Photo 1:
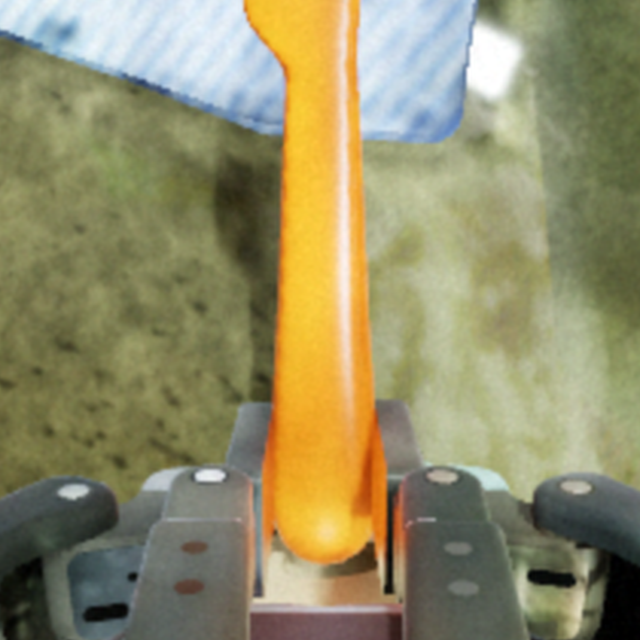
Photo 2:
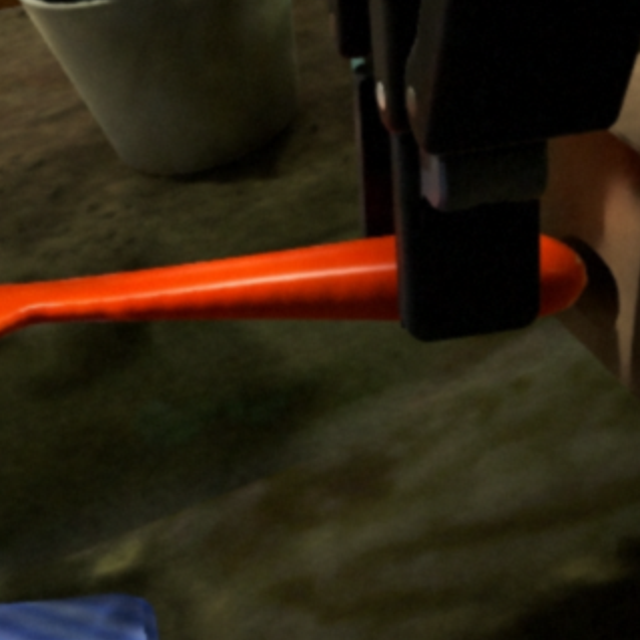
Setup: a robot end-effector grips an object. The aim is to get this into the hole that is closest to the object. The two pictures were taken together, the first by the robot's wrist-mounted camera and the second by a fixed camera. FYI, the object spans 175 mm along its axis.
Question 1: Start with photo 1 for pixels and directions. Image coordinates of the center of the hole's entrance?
(334, 559)

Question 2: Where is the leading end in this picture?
(326, 560)

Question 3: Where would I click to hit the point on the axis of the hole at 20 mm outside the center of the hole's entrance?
(322, 473)

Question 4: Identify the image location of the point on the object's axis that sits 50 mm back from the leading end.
(317, 326)

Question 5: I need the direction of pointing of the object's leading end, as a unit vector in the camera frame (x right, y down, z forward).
[0.03, 0.92, 0.40]

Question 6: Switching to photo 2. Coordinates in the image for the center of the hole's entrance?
(587, 281)

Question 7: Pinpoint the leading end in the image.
(582, 270)

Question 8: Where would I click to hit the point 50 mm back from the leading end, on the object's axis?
(296, 286)

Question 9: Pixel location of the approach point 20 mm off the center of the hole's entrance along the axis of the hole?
(478, 295)

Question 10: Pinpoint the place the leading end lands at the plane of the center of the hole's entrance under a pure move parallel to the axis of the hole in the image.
(593, 268)

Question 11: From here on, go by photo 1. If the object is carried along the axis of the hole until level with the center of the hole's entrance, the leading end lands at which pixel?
(327, 568)

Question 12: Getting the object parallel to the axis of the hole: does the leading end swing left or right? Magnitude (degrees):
Right, 5°

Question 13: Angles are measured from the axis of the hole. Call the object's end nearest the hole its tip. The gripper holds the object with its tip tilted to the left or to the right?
The tip is tilted to the left.

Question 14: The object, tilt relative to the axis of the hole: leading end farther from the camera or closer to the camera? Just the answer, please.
Farther

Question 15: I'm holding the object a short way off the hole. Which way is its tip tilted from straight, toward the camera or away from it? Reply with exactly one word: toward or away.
away

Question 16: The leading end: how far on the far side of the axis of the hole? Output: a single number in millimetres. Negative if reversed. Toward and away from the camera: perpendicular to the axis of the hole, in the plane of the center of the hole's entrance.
-3.1

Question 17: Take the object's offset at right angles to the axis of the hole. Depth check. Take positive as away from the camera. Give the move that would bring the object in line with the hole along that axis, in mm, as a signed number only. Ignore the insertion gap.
+3.1

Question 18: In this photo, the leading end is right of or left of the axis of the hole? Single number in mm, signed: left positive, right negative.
1.7

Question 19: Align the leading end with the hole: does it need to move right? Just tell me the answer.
Yes

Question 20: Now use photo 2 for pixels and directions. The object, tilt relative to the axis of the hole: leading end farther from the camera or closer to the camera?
Closer

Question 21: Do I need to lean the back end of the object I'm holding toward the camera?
Yes.
